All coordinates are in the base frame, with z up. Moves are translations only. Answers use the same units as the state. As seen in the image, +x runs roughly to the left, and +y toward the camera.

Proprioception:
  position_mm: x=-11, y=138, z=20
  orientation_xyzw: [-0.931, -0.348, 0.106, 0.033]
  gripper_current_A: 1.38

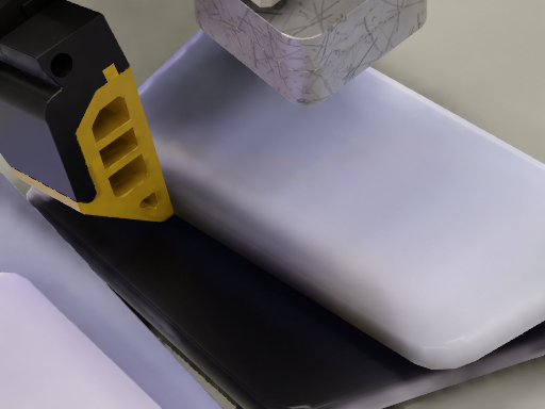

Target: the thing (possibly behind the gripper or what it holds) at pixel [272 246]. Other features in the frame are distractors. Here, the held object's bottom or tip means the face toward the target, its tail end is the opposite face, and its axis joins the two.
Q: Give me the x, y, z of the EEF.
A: x=-11, y=138, z=20
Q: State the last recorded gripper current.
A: 1.38 A
